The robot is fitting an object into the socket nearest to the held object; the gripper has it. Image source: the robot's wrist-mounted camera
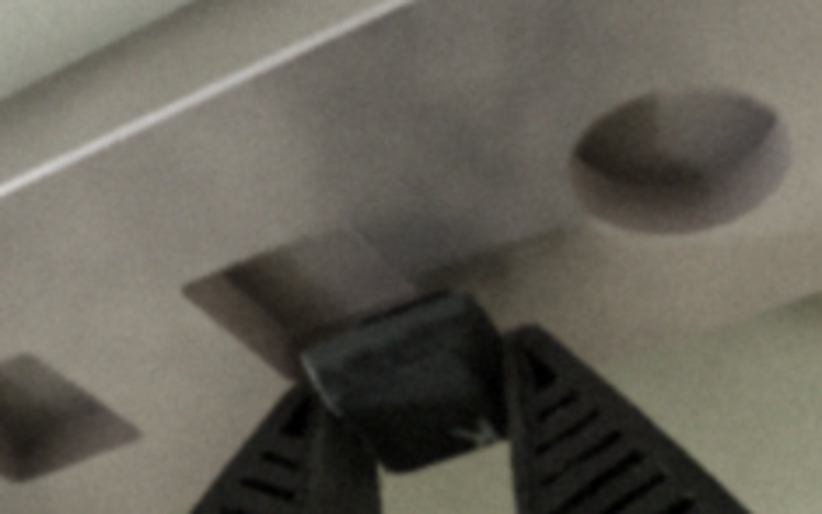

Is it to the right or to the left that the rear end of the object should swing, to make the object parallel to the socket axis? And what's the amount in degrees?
1° right
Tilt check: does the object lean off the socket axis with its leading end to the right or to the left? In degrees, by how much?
1° right
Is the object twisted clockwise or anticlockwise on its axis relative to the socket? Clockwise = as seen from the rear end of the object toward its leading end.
Clockwise
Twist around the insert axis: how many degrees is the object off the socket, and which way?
4°, clockwise
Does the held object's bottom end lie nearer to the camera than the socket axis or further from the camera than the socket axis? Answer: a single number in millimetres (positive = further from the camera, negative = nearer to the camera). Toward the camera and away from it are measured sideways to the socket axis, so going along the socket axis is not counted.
0.6
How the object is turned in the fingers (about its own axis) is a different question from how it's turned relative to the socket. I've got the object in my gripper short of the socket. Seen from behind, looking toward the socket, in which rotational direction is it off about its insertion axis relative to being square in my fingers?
Counter-clockwise
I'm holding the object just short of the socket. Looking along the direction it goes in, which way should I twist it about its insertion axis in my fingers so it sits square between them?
Clockwise
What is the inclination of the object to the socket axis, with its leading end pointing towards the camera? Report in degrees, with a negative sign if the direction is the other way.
-8
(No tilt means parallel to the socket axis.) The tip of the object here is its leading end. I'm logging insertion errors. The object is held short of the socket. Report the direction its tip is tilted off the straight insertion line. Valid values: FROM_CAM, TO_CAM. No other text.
FROM_CAM
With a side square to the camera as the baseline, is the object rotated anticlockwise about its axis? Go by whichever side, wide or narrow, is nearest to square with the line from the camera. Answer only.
Yes
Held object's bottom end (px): (425, 336)
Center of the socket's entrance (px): (315, 307)
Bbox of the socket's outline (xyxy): [175, 218, 452, 383]
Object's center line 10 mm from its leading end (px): (426, 416)
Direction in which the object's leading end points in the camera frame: [0.01, -0.64, 0.77]
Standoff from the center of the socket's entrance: 3.1 mm
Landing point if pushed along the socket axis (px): (424, 311)
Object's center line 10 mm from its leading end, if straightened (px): (427, 424)
